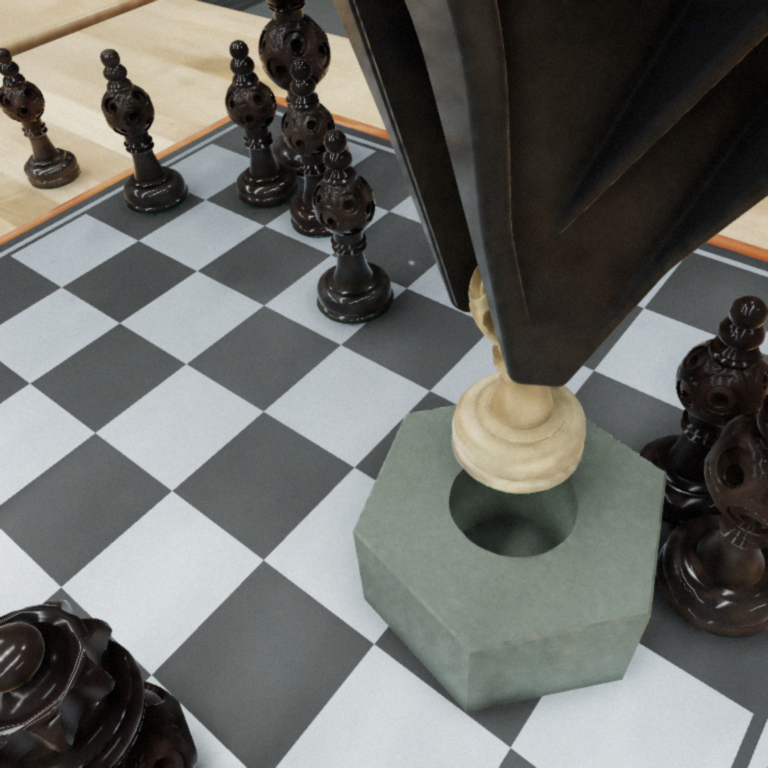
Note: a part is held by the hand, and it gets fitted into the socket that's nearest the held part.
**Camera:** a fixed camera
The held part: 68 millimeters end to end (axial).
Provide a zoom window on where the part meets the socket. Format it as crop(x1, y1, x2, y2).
crop(400, 360, 700, 660)
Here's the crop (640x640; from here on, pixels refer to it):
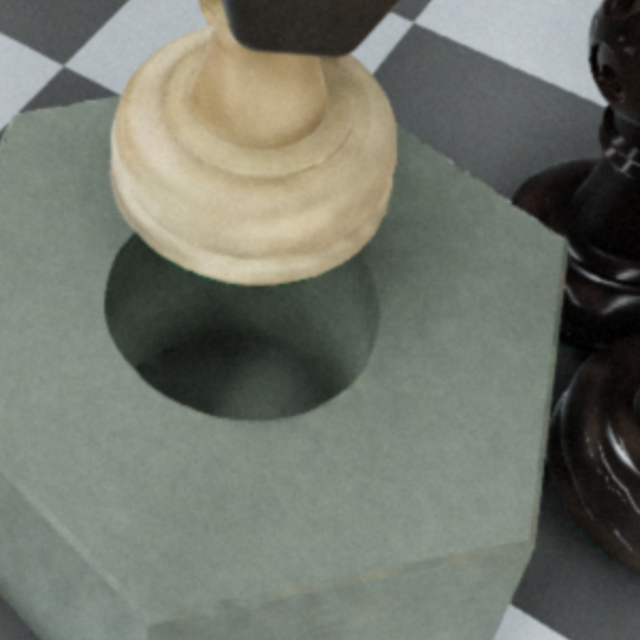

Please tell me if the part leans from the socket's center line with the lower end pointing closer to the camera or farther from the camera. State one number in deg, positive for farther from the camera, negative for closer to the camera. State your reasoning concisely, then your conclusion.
If it were straight, the part would be seen about 40° from end-on
It's seen about 39° from end-on
Its top leans 40 - 39 = 1° closer to the camera, so its lower end points farther from the camera
Answer: 1

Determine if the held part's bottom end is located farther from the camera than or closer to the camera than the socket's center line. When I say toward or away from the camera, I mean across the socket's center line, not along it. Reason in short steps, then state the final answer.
Lower end at (247, 177), socket at (240, 299)
Gap along the axis ≈ 15.9 mm
Pushed straight in, it lands at (237, 268)
Its miss has a component of 30.8 px farther from the camera
Scale that way ≈ 7.43 px/mm
Offset = 30.8 / 7.43 = 4.1 mm
Answer: Farther

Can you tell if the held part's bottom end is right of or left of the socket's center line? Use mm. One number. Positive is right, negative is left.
-0.7
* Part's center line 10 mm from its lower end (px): (254, 114)
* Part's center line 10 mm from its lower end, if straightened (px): (254, 113)
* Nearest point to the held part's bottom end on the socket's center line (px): (250, 209)
